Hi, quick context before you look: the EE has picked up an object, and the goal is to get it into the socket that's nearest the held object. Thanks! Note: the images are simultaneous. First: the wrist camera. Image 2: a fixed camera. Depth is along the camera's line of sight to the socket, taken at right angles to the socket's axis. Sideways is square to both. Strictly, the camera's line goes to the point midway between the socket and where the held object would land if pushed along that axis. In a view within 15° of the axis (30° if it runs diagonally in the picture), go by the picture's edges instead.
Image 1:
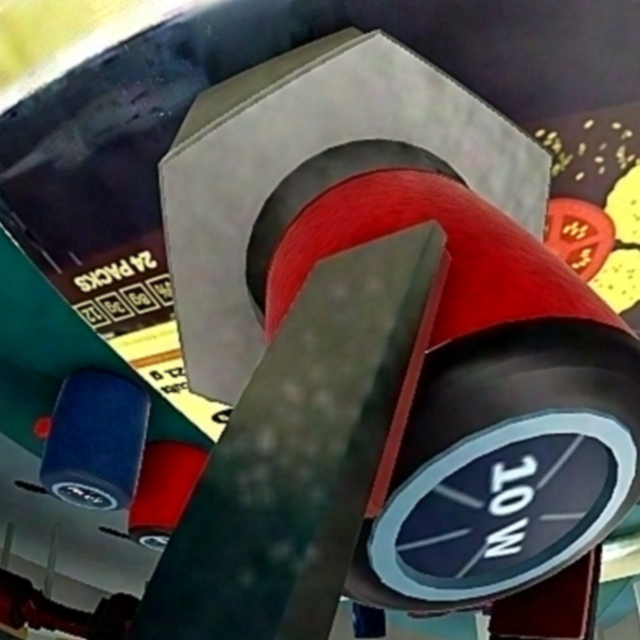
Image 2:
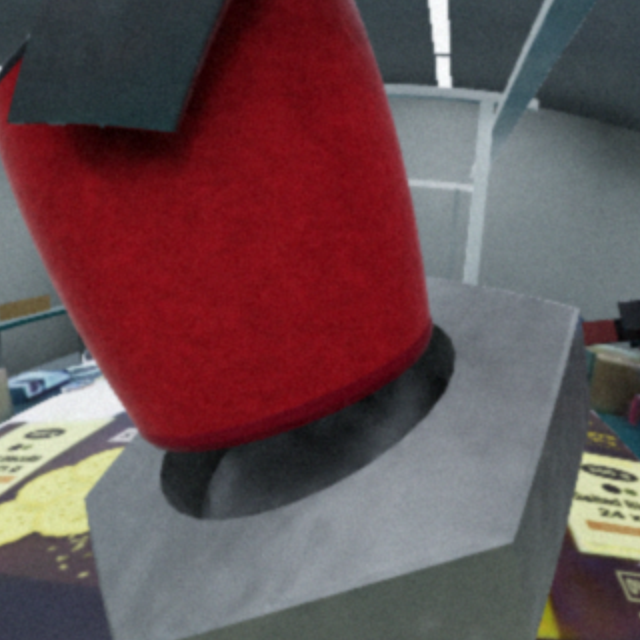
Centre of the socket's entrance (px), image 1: [374, 266]
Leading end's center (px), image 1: [390, 286]
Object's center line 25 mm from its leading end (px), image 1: [413, 329]
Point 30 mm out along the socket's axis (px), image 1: [407, 301]
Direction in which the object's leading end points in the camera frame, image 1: [-0.27, -0.53, 0.80]
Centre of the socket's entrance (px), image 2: [294, 396]
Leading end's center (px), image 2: [280, 364]
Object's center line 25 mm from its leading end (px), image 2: [246, 270]
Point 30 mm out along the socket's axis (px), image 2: [235, 291]
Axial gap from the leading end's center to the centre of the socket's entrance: 7.2 mm
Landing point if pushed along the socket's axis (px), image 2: [293, 387]
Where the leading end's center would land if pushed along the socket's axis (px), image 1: [383, 278]
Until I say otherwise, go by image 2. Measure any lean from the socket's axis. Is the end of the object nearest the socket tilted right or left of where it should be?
left
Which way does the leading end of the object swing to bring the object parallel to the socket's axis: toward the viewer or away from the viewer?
Away
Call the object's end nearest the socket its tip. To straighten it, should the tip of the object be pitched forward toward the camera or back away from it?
The tip should be pitched back away from the camera.
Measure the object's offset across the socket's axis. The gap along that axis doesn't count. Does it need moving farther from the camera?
No.
